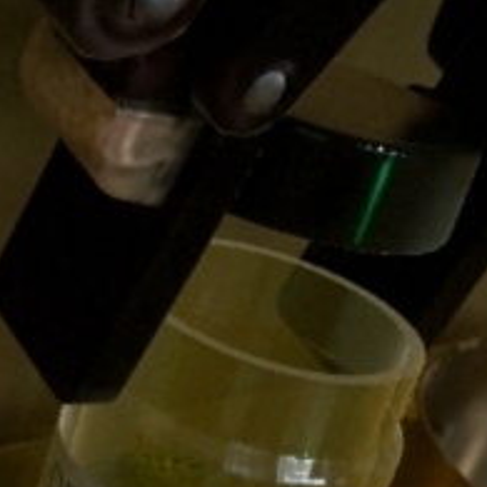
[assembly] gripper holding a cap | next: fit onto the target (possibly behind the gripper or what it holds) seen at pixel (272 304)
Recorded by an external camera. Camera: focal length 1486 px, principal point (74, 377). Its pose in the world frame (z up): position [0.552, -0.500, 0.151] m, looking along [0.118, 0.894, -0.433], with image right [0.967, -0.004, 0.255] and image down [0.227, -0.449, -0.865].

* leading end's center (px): (272, 176)
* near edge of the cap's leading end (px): (253, 224)
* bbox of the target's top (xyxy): [118, 235, 425, 383]
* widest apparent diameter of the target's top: 320 px
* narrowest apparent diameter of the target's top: 112 px
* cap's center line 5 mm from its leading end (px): (286, 137)
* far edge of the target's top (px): (287, 255)
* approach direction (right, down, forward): [-0.26, 0.86, 0.43]
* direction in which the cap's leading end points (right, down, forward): [-0.28, 0.87, 0.41]
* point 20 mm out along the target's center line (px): (327, 150)
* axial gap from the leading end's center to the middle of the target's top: 0.0135 m
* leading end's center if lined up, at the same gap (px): (308, 202)
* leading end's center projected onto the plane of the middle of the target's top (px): (238, 276)

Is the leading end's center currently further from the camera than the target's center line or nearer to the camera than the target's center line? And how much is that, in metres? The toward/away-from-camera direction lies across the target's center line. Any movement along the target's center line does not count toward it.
further, 0.0058 m

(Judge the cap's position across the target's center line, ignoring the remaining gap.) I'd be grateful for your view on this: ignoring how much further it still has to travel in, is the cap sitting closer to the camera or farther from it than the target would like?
farther

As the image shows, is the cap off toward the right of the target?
No

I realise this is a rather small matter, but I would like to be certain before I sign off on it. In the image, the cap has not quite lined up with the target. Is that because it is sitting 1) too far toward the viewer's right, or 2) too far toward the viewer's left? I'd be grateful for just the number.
2

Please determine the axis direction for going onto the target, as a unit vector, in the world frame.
[0.00, 0.00, -1.00]

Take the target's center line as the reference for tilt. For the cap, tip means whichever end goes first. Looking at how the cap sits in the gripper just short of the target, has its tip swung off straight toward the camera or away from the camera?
Its tip has swung 2° toward the camera.

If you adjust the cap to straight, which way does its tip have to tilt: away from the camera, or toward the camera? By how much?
Away from the camera, 2 degrees

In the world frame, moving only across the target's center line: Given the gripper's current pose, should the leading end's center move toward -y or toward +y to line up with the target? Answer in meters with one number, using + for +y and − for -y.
-0.0068

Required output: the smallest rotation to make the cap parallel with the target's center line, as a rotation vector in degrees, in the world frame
[1, -1, 0]

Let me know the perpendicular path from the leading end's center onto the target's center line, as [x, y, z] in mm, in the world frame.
[3.6, -6.8, 0.0]
